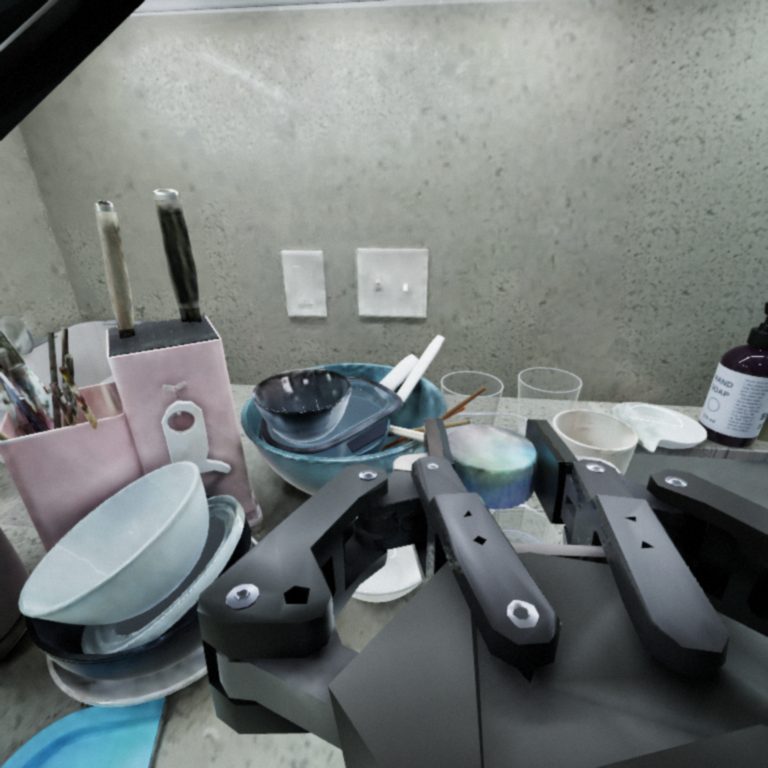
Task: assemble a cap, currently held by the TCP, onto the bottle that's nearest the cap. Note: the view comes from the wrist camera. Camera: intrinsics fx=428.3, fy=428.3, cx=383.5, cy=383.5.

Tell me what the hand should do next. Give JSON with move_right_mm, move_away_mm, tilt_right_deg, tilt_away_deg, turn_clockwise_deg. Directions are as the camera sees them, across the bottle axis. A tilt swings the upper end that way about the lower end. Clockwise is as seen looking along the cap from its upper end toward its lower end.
{"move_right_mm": 14.5, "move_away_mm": -2.2, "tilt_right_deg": 1, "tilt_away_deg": -3, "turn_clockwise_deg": 0}
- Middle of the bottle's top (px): (520, 528)
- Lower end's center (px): (486, 480)
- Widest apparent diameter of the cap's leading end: 94 px
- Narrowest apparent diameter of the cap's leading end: 52 px
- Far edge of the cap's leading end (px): (491, 457)
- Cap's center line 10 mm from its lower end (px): (488, 457)
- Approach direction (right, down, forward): [0.01, 0.90, 0.43]
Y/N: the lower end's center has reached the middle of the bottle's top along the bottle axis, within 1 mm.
No
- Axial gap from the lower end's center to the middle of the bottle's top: 17.1 mm
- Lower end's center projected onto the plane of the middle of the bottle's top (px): (482, 515)
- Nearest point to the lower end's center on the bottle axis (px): (526, 492)
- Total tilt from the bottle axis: 3°
